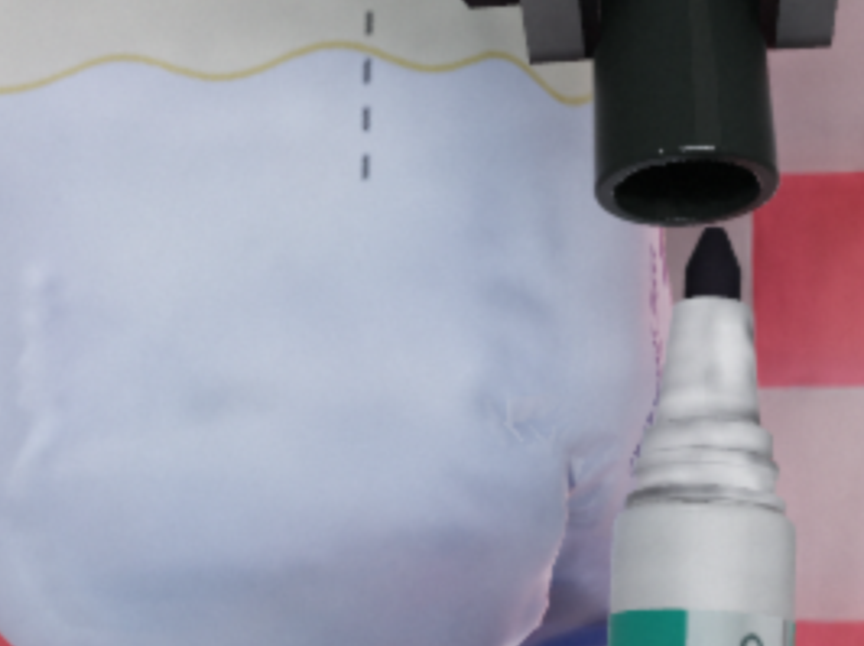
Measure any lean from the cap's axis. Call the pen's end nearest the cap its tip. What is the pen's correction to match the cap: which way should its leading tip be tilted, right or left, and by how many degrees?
Left, 5 degrees
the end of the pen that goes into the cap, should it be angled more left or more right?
left
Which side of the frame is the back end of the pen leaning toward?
Left
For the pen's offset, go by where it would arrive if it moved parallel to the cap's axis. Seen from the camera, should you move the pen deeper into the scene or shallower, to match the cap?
Shallower
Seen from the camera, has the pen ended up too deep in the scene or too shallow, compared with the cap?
Too deep
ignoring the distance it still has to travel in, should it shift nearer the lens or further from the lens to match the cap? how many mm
nearer the lens, 4 mm
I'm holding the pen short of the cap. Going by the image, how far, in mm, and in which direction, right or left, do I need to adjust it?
2 mm, left
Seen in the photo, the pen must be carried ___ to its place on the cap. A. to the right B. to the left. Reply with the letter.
B
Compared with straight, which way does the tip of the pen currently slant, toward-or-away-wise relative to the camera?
Toward the camera
